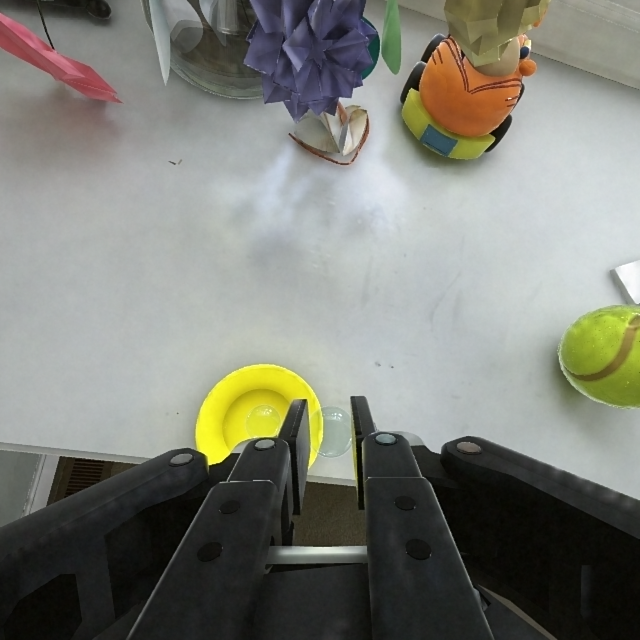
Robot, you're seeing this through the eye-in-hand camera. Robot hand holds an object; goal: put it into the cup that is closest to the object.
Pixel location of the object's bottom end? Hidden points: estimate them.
(330, 430)
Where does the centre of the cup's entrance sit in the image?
(261, 427)
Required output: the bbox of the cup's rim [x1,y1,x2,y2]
[200, 368, 318, 491]
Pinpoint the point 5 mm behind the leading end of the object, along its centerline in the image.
(330, 432)
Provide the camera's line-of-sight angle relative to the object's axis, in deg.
10°
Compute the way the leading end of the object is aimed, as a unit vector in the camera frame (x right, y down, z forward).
[0.06, 0.16, 0.99]
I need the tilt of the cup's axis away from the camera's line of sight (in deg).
3°
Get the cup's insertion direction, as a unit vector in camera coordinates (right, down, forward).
[-0.20, 0.27, 0.94]
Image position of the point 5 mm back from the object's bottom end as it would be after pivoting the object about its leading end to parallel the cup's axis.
(333, 431)
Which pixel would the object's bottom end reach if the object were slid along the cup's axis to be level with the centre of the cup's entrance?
(315, 427)
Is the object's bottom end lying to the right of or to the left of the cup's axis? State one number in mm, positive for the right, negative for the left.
25.6
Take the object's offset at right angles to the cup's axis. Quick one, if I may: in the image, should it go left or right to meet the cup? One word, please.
left
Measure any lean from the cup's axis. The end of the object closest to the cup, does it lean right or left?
It leans right.
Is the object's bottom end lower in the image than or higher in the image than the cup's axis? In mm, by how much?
Lower, 0.5 mm
